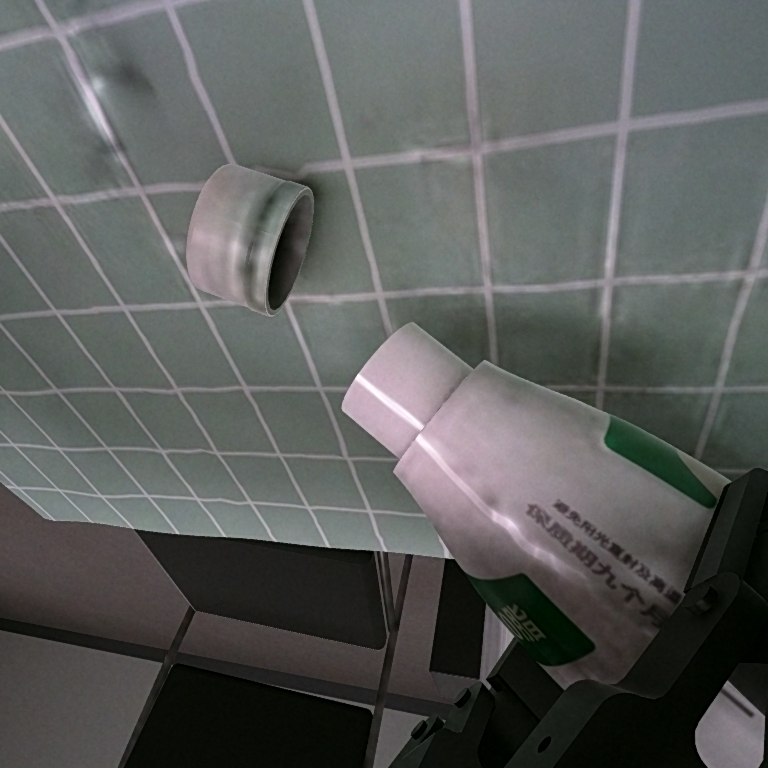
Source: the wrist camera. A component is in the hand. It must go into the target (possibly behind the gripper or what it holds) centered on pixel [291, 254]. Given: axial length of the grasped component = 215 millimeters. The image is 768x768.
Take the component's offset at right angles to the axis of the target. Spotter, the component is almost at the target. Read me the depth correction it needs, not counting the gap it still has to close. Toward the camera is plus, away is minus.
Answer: -13.0 mm

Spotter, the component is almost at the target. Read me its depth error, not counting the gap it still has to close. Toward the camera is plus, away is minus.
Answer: +13.0 mm

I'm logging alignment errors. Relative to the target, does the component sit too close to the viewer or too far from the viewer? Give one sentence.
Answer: It sits too close to the viewer.

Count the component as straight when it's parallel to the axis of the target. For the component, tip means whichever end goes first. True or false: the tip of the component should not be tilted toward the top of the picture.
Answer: True

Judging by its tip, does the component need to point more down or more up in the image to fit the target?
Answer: down

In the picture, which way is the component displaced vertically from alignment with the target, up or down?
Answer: Down

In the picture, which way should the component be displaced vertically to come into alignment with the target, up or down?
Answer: Up

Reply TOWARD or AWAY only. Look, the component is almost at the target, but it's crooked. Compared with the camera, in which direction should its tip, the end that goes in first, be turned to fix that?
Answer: TOWARD
